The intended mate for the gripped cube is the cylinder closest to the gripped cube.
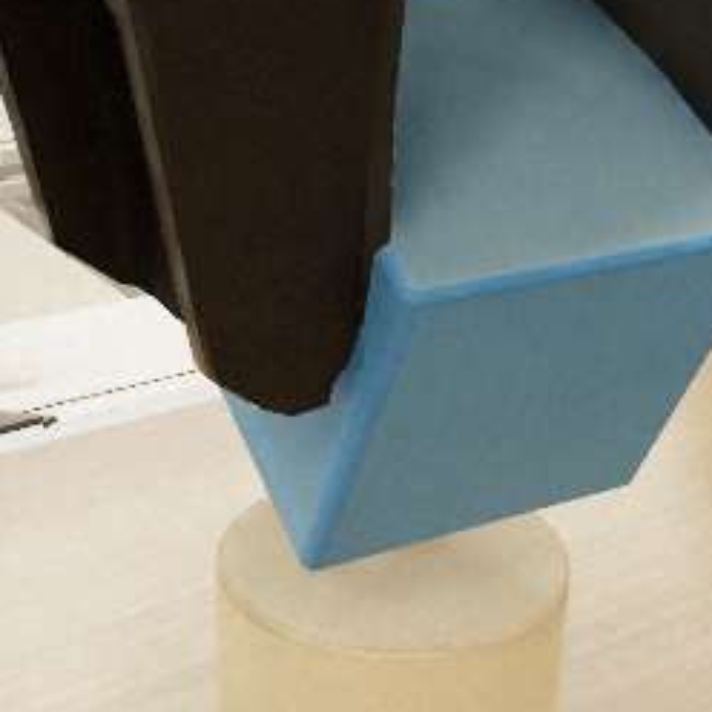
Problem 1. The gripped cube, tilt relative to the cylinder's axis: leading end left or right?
left
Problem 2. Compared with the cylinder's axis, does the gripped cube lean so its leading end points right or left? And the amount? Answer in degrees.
left, 13 degrees
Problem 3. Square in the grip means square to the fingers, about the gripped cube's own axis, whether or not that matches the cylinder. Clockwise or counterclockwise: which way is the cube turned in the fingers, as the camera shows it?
clockwise
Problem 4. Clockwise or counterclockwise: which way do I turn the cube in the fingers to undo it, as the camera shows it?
counterclockwise
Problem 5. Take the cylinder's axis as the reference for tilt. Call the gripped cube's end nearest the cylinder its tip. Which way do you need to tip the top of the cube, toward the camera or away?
away
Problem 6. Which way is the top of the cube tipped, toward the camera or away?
toward
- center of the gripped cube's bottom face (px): [400, 388]
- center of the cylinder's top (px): [393, 549]
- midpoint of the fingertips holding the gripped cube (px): [462, 302]
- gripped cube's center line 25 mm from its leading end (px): [490, 152]
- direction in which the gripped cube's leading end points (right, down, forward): [-0.24, 0.65, 0.72]
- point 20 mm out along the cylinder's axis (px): [400, 325]
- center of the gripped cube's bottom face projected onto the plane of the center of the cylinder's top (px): [395, 545]
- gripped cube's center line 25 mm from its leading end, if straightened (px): [410, 74]
